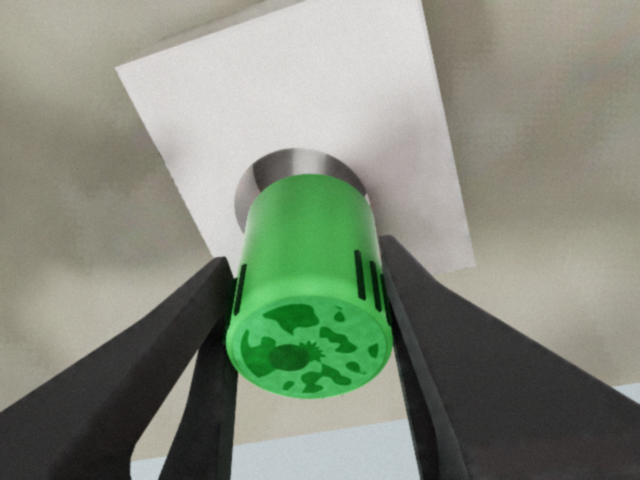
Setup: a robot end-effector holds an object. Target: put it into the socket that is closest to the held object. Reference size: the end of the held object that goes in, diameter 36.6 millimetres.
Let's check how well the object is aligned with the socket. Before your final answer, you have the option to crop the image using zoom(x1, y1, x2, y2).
zoom(130, 130, 420, 420)
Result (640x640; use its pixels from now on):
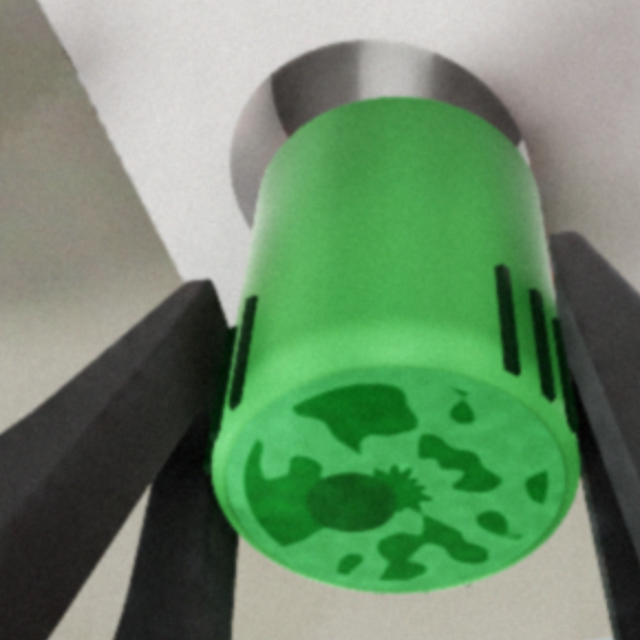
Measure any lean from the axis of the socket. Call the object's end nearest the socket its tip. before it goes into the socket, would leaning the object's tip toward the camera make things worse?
yes
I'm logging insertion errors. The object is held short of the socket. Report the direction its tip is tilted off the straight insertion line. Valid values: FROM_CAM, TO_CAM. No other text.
TO_CAM
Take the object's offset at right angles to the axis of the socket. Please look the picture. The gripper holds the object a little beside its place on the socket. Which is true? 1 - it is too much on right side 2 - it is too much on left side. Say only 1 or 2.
1
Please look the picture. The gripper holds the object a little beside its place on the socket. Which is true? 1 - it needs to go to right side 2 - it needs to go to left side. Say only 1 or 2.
2
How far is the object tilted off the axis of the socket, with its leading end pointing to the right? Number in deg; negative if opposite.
-7
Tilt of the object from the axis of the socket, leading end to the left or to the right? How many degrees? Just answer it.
7° left
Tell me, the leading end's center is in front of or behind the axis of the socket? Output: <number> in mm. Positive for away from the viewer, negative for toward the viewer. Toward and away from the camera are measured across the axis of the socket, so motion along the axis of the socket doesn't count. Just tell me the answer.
2.0
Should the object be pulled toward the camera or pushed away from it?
pulled
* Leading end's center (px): (398, 216)
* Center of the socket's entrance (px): (378, 181)
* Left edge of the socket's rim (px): (230, 146)
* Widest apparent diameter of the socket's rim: 303 px
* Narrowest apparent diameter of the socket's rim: 259 px
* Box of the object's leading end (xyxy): [257, 94, 538, 321]
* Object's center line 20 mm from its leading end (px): (397, 319)
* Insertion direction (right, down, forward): [0.10, -0.54, 0.83]
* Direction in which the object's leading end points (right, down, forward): [-0.01, -0.62, 0.79]
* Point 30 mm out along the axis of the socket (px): (344, 316)
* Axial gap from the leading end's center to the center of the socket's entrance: 4.2 mm
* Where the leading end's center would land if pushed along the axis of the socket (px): (402, 200)
